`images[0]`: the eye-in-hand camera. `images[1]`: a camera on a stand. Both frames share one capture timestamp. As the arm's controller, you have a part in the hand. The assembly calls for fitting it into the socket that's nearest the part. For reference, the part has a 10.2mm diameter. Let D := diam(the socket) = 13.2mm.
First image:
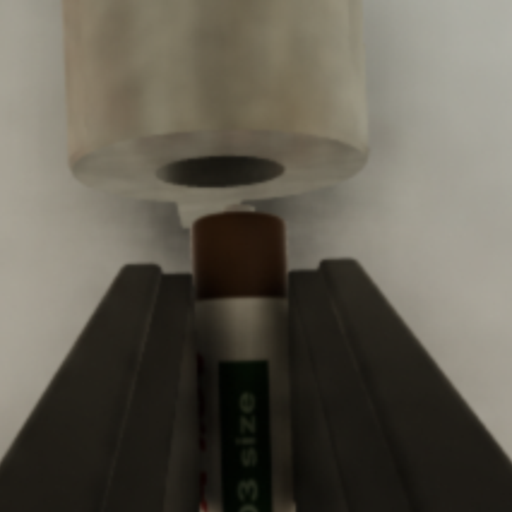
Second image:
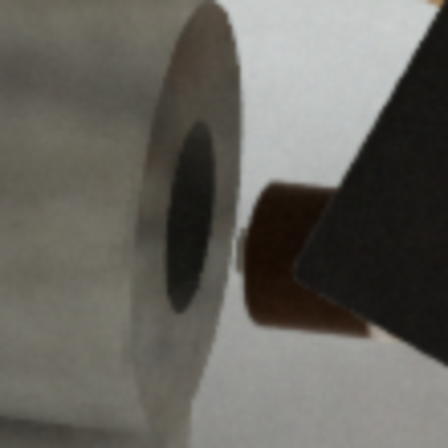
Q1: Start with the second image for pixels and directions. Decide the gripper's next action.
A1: Move the part 0.19 cm toward the top of the picture and 0.27 cm to the near side. Then push it straight in.
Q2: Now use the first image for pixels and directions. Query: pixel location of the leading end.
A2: (238, 207)
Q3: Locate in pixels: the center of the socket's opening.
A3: (220, 173)
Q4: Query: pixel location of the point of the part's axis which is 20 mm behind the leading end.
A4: (243, 396)
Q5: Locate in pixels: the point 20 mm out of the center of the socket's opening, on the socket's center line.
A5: (228, 368)
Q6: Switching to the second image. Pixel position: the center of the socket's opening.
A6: (190, 217)
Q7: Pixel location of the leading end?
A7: (240, 250)
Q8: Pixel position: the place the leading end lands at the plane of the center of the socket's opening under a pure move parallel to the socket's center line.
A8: (196, 245)
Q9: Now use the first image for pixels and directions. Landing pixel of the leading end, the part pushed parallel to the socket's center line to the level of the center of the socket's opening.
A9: (236, 178)
